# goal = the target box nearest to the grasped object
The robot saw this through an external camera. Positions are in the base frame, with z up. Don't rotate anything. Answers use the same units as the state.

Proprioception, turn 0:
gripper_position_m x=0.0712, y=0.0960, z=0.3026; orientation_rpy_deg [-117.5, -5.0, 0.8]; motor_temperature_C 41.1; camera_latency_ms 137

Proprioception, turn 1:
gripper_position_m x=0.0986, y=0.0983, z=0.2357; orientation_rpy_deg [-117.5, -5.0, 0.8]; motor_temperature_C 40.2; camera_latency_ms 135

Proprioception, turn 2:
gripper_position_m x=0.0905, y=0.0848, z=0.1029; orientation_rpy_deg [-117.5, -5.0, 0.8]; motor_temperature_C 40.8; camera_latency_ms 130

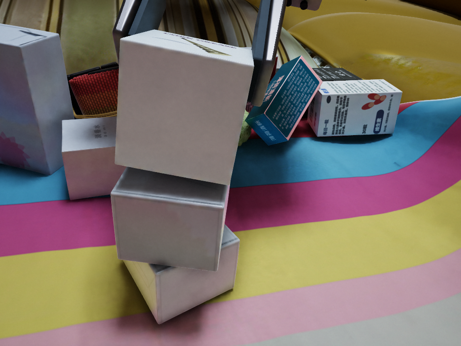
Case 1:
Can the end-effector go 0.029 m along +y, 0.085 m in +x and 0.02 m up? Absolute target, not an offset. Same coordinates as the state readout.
x=0.1755, y=0.1138, z=0.1229

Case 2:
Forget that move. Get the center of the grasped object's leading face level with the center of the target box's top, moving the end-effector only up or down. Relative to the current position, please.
x=0.0000, y=0.0000, z=-0.0052

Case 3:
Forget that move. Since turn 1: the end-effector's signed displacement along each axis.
x=-0.0081, y=-0.0135, z=-0.1328
